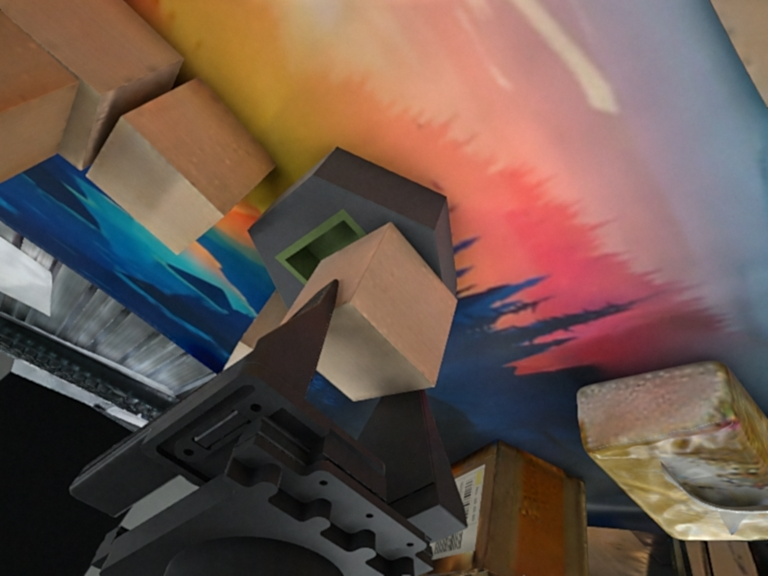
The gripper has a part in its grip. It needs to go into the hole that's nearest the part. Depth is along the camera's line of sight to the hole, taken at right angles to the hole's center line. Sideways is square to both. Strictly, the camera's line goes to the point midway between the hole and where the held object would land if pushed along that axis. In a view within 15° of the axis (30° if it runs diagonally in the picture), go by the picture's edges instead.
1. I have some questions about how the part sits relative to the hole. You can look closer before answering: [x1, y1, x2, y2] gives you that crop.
[230, 80, 590, 440]
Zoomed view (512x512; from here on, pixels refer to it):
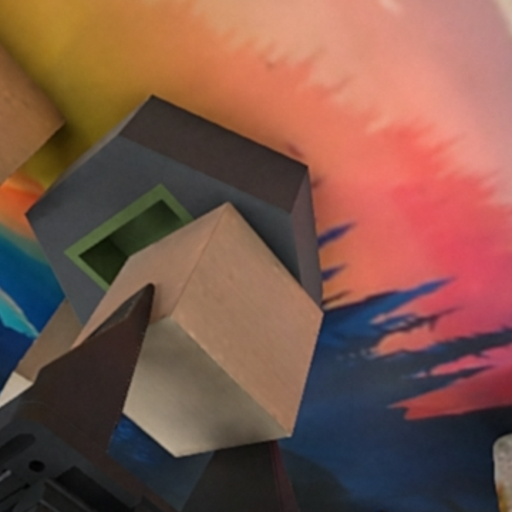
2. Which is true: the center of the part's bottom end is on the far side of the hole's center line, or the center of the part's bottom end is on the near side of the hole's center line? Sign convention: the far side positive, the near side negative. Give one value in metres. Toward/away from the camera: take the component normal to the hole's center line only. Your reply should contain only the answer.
-0.0158
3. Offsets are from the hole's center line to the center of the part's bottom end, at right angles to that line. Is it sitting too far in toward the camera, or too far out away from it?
Too far in toward the camera
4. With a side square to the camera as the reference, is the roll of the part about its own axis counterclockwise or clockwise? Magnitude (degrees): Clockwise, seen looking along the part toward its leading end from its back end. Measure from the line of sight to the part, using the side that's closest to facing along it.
clockwise, 32 deg
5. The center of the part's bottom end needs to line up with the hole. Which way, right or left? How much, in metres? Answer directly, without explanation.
left, 0.0220 m
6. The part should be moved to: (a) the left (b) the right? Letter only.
a
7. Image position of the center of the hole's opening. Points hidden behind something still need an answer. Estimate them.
[167, 280]
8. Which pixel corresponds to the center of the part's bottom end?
[224, 283]
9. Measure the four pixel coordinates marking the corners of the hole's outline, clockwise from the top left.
[77, 255], [161, 198], [262, 305], [171, 343]
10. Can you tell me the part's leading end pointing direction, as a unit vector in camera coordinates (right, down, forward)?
[0.31, -0.68, 0.67]
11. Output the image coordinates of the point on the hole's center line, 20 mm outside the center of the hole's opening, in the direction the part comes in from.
[149, 312]
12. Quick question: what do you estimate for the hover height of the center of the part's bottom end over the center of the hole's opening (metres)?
0.0023 m
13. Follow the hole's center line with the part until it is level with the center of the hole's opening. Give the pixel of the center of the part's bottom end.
[225, 280]
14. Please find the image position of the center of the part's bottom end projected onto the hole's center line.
[165, 283]
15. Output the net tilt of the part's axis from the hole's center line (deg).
1 deg
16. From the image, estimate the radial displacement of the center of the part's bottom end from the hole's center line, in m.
0.0271 m
